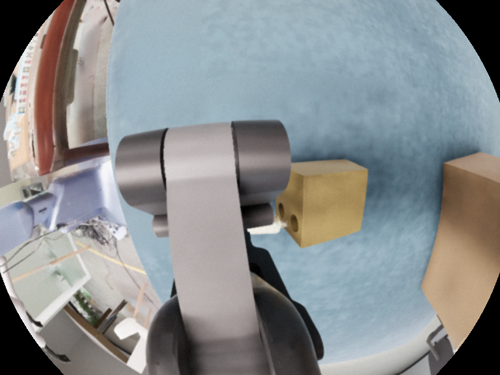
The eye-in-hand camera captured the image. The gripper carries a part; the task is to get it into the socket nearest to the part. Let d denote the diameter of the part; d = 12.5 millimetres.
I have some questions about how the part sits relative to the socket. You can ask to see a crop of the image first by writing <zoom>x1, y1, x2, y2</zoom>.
<zoom>230, 160, 330, 260</zoom>
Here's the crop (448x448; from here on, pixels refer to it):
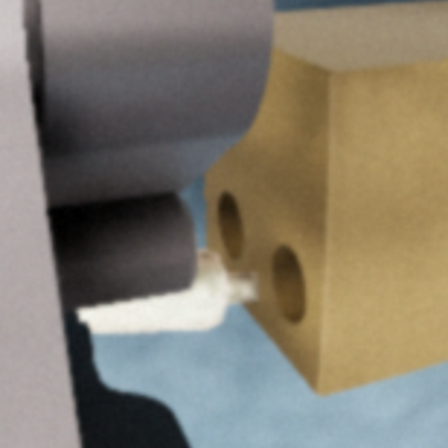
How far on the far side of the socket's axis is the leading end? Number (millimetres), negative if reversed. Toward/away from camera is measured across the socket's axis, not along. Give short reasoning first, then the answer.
Leading end at (256, 286), socket at (288, 284)
Gap along the axis ≈ 6.6 mm
Pushed straight in, it lands at (293, 279)
Its miss has a component of 6.2 px nearer to the camera
Scale that way ≈ 2.38 px/mm
Offset = 6.2 / 2.38 = 2.6 mm
So: -2.6
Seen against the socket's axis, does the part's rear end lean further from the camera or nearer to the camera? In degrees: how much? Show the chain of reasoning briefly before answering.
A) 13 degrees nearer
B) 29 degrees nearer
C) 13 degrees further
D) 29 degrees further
If it were straight, the part would be seen about 70° from end-on
It's seen about 83° from end-on
Its rear end leans 83 - 70 = 13° further from the camera, so its leading end points nearer to the camera
So: C
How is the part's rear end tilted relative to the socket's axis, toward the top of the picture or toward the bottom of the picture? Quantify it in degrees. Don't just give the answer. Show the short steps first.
Leading end at (256, 286)
10 mm back along its center line: (193, 289)
If it were straight, that would be at (196, 298)
The difference has a component of 8.7 px toward the top of the picture
At about 6.4 px/mm, that's 8.7 / 6.4 = 1.4 mm
Its rear end leans asin(1.4 / 10) = 8° that way, so its leading end points toward the bottom of the picture
So: 8 degrees up
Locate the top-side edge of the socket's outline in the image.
(281, 244)
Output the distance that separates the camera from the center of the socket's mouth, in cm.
13.5 cm
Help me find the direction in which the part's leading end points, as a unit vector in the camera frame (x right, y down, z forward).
[1.00, -0.04, -0.07]
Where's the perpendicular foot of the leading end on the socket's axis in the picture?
(251, 292)
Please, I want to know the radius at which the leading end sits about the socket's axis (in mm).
2.7
